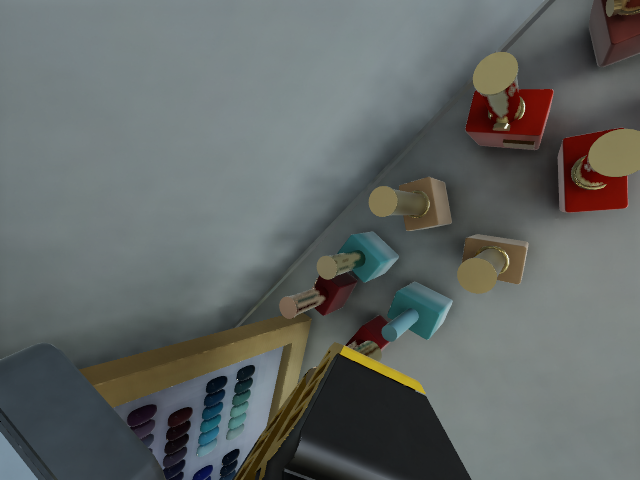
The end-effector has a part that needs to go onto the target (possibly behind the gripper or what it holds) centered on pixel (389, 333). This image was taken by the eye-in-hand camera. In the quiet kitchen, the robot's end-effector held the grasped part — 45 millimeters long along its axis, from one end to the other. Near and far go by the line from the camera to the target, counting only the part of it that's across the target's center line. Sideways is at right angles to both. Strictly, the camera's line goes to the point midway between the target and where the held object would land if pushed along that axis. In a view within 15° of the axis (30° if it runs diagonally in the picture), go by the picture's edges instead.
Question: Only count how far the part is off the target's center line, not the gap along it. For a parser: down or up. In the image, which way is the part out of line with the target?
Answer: down
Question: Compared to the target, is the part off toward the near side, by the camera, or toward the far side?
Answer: Toward the far side, 8 mm.
